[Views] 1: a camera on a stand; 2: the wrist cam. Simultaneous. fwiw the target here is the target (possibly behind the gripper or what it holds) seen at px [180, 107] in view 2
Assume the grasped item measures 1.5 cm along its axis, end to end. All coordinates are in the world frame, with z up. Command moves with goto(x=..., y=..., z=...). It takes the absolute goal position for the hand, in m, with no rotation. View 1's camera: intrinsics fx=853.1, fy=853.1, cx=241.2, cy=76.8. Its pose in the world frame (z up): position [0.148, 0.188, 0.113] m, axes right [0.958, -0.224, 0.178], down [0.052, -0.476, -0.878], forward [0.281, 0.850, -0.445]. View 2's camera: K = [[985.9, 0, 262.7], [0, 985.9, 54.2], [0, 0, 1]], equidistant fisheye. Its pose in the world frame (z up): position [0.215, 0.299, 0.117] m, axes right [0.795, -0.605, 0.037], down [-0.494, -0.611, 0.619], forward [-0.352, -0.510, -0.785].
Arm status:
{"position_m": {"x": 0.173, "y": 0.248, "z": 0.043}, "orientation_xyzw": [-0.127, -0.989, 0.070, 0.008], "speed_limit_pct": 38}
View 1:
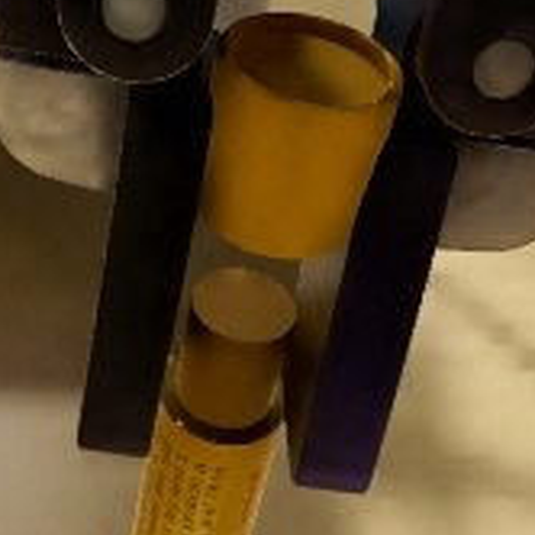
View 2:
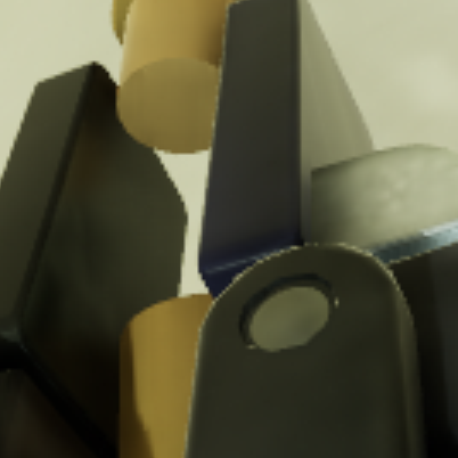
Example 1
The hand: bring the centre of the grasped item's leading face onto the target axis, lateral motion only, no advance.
goto(x=0.176, y=0.256, z=0.043)

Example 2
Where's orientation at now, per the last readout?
[-0.127, -0.989, 0.070, 0.008]
